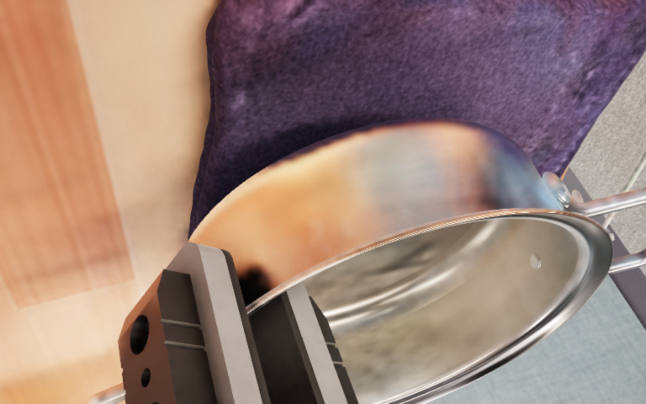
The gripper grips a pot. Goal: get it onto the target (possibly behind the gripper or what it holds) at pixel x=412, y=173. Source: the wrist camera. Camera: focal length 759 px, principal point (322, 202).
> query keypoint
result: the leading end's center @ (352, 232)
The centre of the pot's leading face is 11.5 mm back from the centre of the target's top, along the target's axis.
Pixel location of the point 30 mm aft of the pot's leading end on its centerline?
(398, 345)
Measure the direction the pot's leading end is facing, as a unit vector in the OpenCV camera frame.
[-0.31, -0.79, 0.52]
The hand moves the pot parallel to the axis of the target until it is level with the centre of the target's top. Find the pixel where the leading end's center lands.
(335, 195)
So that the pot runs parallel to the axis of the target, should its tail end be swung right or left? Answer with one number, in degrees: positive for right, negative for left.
3
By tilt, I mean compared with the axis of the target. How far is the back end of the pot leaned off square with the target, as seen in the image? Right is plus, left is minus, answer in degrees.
-3°
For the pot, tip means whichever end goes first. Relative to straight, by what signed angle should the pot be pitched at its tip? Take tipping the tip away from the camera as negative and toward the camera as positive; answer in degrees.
-3°
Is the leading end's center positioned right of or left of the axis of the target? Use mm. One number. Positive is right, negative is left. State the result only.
-19.5
